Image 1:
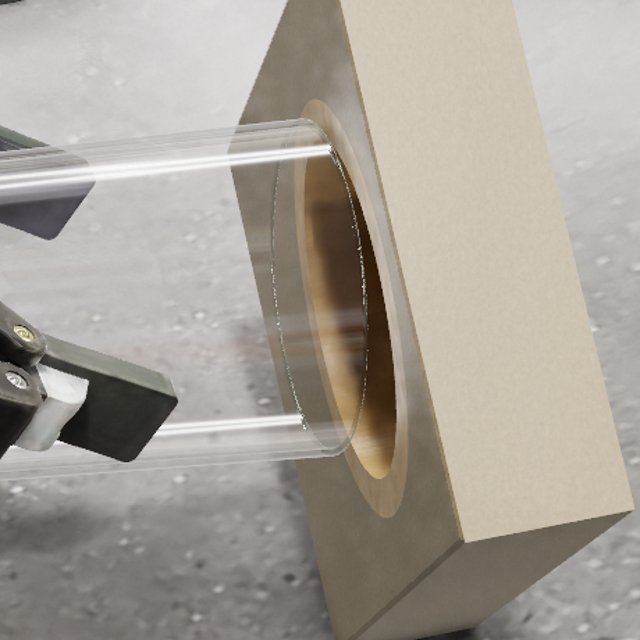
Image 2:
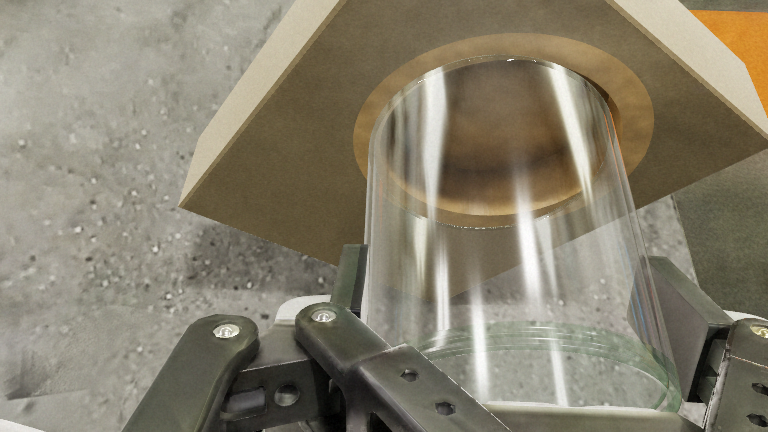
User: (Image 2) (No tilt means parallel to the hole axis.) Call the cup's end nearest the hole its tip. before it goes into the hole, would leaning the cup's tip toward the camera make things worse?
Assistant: no
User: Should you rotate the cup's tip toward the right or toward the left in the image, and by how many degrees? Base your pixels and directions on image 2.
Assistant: Toward the right, 2°
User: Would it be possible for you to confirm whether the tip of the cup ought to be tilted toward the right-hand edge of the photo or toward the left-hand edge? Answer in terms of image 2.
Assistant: It ought to be tilted toward the right-hand edge.
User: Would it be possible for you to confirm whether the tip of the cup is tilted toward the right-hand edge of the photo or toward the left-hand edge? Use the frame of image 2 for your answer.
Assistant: It is tilted toward the left-hand edge.
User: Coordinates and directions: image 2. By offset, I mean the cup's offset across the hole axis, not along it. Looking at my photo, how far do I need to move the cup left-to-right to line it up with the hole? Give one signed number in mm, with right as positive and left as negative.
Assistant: +3 mm
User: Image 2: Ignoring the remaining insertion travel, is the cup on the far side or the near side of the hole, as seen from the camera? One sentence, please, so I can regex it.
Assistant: It is on the near side.
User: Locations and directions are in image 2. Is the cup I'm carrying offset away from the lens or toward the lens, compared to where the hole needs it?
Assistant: It's offset toward the lens.
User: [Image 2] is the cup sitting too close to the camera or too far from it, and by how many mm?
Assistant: too close to the camera, 6 mm
